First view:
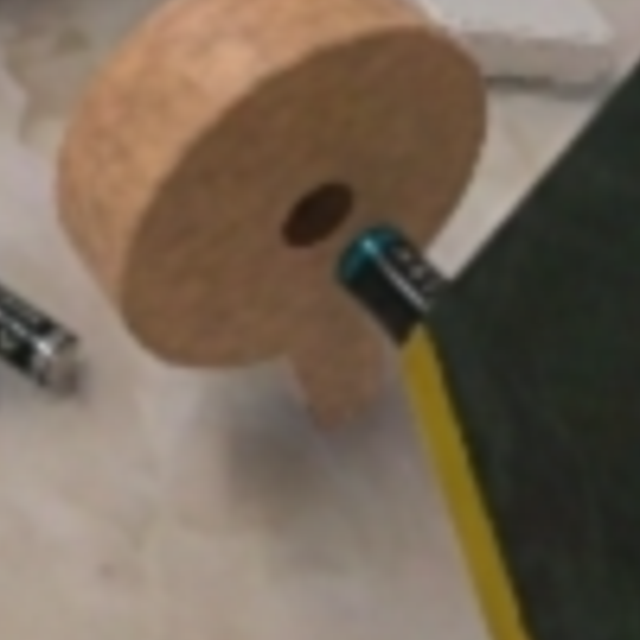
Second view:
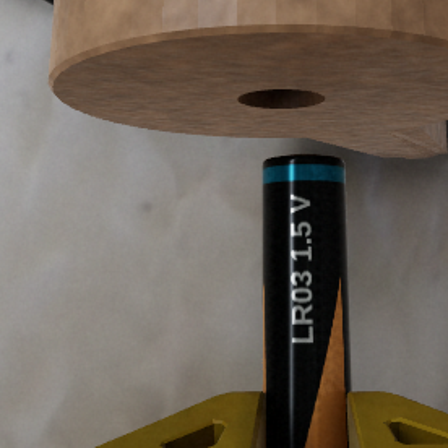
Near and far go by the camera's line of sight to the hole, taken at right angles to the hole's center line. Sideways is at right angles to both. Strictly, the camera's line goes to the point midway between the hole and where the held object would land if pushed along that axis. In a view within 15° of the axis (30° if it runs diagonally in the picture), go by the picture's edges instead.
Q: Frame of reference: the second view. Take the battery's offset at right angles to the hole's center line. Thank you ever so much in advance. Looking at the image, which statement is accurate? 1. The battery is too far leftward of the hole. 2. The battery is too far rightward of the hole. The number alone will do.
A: 2

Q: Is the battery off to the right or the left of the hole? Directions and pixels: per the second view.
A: It's off to the right.

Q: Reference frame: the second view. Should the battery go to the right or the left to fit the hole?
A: It should go to the left.
